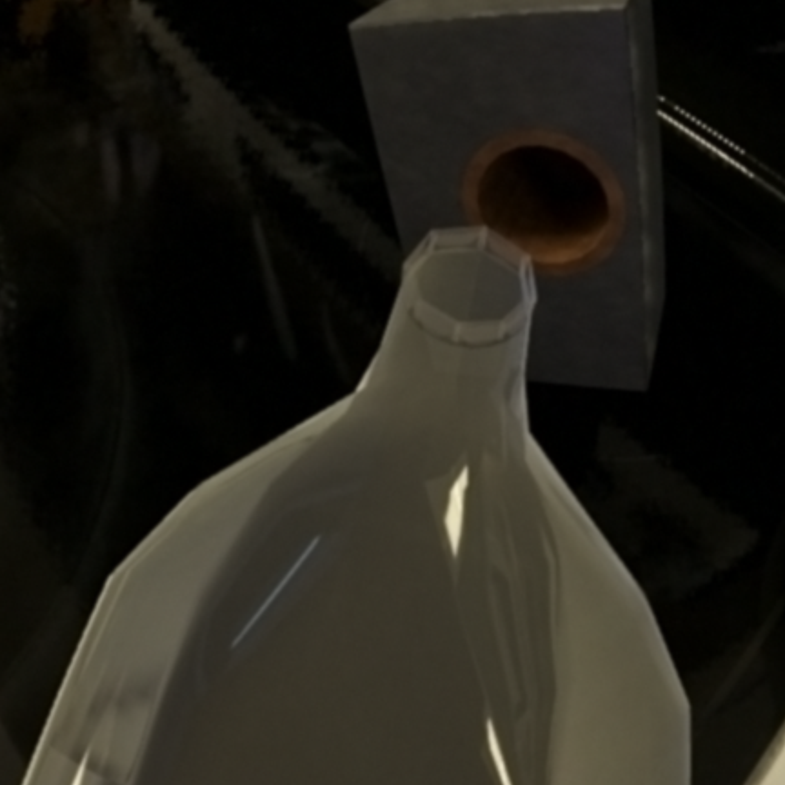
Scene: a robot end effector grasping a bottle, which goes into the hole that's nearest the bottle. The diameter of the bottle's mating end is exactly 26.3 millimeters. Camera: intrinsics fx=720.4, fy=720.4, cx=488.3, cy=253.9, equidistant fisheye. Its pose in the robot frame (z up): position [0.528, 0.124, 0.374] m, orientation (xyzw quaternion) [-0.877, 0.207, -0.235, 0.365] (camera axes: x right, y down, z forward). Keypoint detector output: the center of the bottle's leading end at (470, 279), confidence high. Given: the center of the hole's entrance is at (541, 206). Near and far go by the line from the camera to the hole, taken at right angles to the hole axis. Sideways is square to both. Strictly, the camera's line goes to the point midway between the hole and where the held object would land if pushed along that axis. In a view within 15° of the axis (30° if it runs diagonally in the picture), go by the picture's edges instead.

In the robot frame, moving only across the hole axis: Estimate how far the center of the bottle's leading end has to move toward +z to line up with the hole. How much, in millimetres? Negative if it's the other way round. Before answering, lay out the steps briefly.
Move to the right ≈ 6.2 mm, along [0.62, -0.78, -0.10]
Move further from the camera ≈ 0.4 mm, along [-0.06, 0.08, -1.00]
z: 6.2 × -0.1 + 0.4 × -1.0 = -1.0 mm
Answer: -1.0
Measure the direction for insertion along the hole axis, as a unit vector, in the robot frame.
[0.78, 0.62, 0.00]
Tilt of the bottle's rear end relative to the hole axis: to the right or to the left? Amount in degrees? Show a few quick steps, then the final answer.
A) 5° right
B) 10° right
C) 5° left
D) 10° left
Leading end at (470, 279)
50 mm back along its center line: (421, 503)
If it were straight, that would be at (357, 484)
The difference has a component of 65.3 px to the right
At about 7.17 px/mm, that's 65.3 / 7.17 = 9.1 mm
Its rear end leans asin(9.1 / 50) = 10° that way, so its leading end points to the left
Answer: B
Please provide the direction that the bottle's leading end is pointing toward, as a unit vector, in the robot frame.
[0.66, 0.75, -0.02]
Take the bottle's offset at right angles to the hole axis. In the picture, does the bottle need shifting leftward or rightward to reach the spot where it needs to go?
It needs shifting rightward.
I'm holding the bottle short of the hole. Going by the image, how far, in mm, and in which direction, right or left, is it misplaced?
6.2 mm, left
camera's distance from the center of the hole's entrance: 16.3 cm
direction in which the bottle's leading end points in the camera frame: [0.12, -0.60, 0.79]
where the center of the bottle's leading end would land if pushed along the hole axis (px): (518, 192)
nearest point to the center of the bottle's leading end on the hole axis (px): (499, 295)
